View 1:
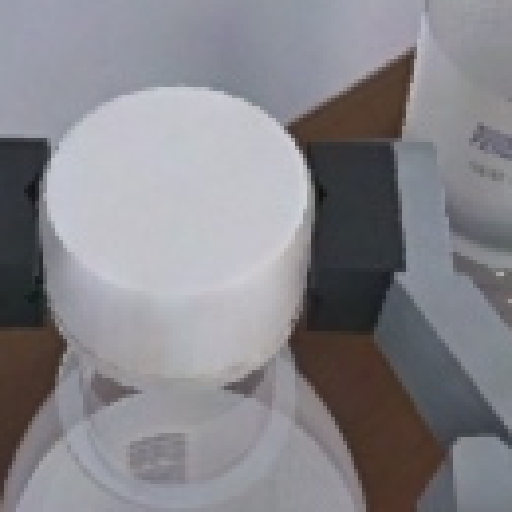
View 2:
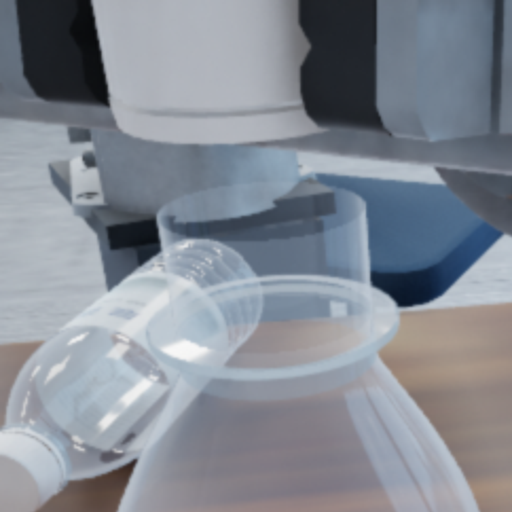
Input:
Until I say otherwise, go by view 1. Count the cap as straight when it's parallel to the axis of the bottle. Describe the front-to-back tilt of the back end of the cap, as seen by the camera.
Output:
Leaning away from the camera
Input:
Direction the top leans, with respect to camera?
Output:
Away from the camera.
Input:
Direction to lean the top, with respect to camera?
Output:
Toward the camera.
